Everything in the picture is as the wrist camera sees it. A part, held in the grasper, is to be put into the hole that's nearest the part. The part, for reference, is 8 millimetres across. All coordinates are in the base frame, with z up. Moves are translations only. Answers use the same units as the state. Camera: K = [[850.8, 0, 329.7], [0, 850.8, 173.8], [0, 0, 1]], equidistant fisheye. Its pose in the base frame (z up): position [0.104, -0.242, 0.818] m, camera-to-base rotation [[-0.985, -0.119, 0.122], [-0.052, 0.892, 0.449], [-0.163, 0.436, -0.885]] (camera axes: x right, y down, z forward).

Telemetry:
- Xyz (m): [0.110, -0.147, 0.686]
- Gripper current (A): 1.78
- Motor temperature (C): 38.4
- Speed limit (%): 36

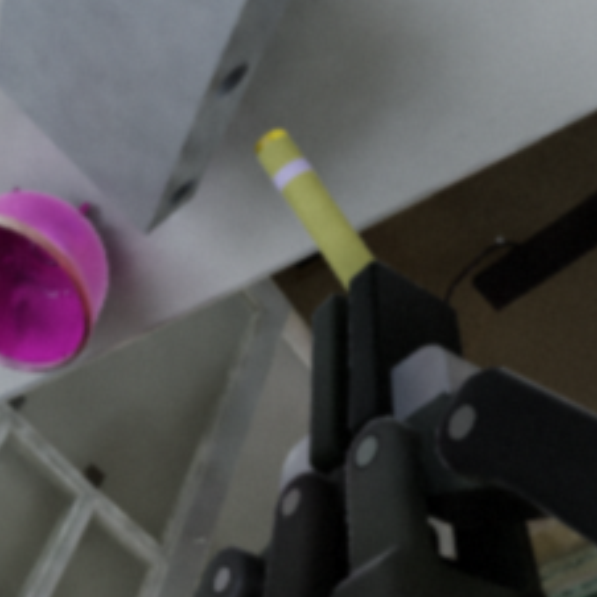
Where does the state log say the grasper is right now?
[0.110, -0.147, 0.686]
